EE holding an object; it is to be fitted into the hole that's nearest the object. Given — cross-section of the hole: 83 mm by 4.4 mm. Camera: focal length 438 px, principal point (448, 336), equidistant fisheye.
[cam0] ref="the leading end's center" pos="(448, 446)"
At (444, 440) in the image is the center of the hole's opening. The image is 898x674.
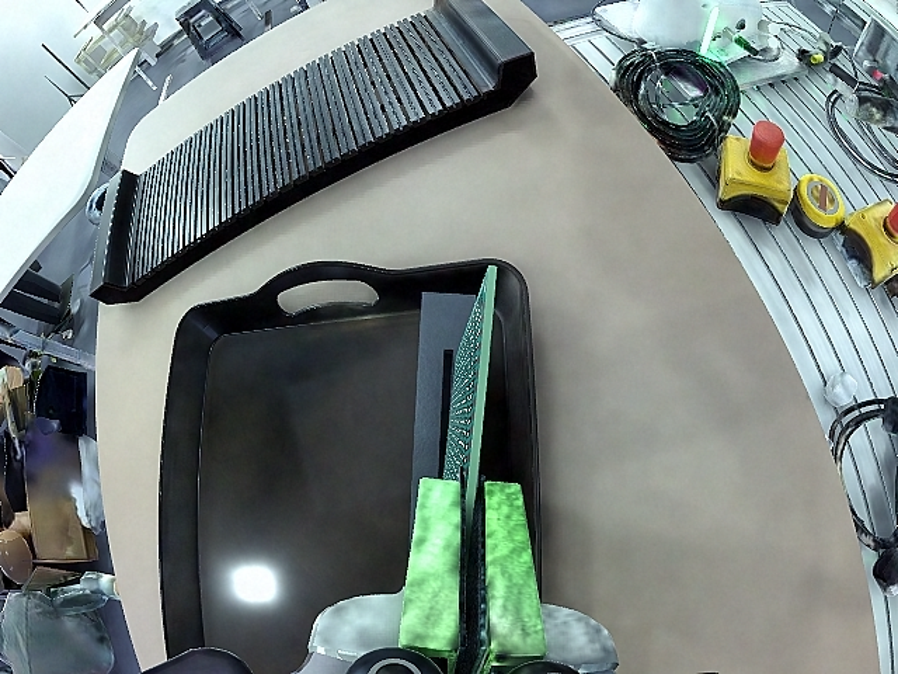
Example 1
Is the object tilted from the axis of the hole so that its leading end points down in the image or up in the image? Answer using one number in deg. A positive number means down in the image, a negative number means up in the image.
-1

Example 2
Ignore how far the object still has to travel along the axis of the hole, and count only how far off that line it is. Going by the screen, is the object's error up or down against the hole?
The error is down on the screen.

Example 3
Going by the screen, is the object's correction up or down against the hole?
The correction is up on the screen.

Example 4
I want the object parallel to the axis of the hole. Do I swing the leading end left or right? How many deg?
left, 1°

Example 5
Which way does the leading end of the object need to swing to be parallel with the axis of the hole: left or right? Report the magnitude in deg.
left, 1°

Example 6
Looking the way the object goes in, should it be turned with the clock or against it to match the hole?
Against it

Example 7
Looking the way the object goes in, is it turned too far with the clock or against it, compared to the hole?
With it

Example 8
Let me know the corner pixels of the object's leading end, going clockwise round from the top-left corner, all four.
(455, 357), (459, 357), (440, 532), (437, 532)

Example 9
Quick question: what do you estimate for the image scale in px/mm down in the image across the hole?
2.2

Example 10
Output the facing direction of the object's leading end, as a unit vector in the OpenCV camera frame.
[-0.04, 0.19, 0.98]

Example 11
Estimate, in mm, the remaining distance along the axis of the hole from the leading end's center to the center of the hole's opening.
Can't tell exactly when looking along the axis: probably 0 to 18 mm. A side view would help.

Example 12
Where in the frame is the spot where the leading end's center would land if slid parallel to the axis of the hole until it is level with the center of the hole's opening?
(448, 446)

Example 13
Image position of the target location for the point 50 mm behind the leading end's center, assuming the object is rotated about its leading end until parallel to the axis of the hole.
(455, 453)
